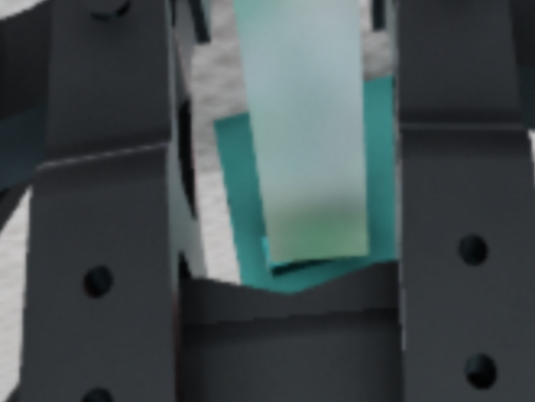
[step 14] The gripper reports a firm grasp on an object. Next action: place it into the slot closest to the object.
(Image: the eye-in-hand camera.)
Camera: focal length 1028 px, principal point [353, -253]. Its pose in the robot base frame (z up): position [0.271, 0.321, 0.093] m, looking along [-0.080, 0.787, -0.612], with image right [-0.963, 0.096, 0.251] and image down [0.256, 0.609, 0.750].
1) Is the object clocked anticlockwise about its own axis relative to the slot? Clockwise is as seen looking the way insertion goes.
no
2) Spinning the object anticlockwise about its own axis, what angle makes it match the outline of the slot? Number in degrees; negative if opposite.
10
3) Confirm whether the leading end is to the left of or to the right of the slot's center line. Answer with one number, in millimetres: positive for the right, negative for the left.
1.1
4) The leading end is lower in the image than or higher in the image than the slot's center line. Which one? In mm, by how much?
lower, 0.1 mm
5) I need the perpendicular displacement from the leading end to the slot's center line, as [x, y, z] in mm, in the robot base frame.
[1.1, -0.1, -0.4]
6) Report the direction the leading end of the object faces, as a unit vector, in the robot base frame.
[0.13, 0.97, 0.23]
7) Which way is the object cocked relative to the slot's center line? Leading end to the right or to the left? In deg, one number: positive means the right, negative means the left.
1
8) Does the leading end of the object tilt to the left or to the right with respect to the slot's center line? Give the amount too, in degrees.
right, 1°
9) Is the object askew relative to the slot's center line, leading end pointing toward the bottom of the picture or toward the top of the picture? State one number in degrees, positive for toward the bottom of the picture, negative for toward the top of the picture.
13
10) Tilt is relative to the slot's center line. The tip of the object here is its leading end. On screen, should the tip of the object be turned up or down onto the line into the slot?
up
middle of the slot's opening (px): [314, 244]
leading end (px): [318, 241]
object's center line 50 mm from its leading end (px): [307, 113]
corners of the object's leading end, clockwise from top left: [270, 228], [365, 220], [368, 254], [270, 263]
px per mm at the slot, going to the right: 4.4
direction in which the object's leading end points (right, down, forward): [0.02, 0.79, 0.61]
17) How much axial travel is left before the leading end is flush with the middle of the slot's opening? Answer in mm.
Unclear from nearly end-on: about 0 to 6 mm. A look from the side would help.
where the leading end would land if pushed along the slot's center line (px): [319, 245]
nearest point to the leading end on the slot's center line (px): [313, 241]
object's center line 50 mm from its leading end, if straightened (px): [311, 172]
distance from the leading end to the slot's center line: 1.1 mm
